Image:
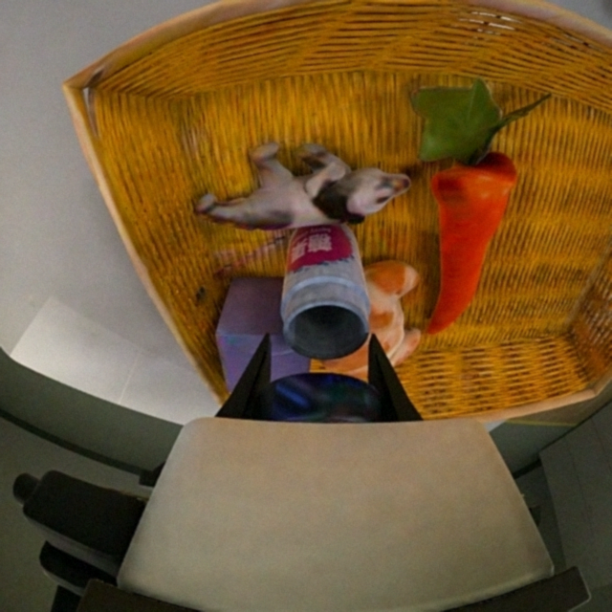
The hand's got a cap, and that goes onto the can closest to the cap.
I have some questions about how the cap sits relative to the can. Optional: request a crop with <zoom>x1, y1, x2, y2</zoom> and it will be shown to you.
<zoom>220, 300, 420, 500</zoom>
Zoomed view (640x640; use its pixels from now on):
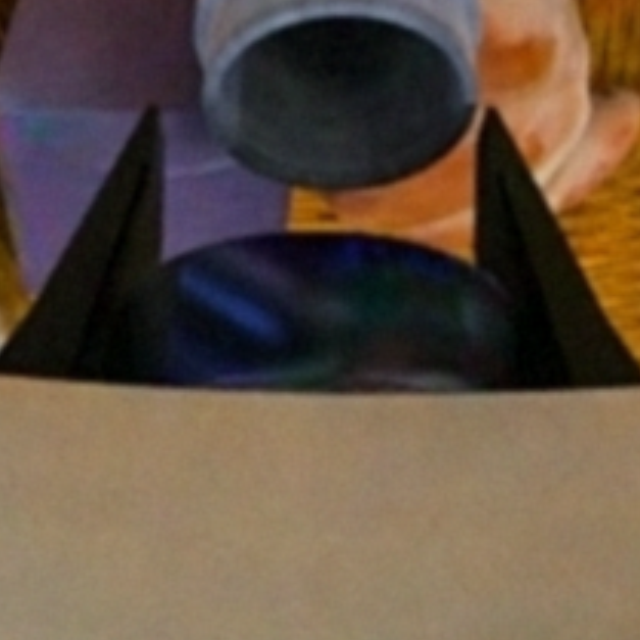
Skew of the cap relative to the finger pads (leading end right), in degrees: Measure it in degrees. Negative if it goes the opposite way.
0
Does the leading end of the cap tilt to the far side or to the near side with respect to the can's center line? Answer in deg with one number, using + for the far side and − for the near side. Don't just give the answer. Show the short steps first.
If it were straight, the cap would be seen about 60° from end-on
It's seen about 64° from end-on
Its tail end leans 64 - 60 = 4° to the far side, so its leading end points to the near side
=> -4
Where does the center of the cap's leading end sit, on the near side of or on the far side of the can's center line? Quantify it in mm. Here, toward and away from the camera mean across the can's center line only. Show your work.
Leading end at [318, 327], can at [341, 107]
Gap along the axis ≈ 33.0 mm
Pushed straight on, it lands at [317, 133]
Its miss has a component of 25.3 px to the far side
Scale that way ≈ 4.55 px/mm
Offset = 25.3 / 4.55 = 5.6 mm
=> Far side, 5.6 mm
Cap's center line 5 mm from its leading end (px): [317, 362]
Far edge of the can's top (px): [341, 192]
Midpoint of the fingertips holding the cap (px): [320, 128]
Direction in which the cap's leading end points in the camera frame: [0.04, -0.73, 0.68]
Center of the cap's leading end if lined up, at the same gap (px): [347, 304]
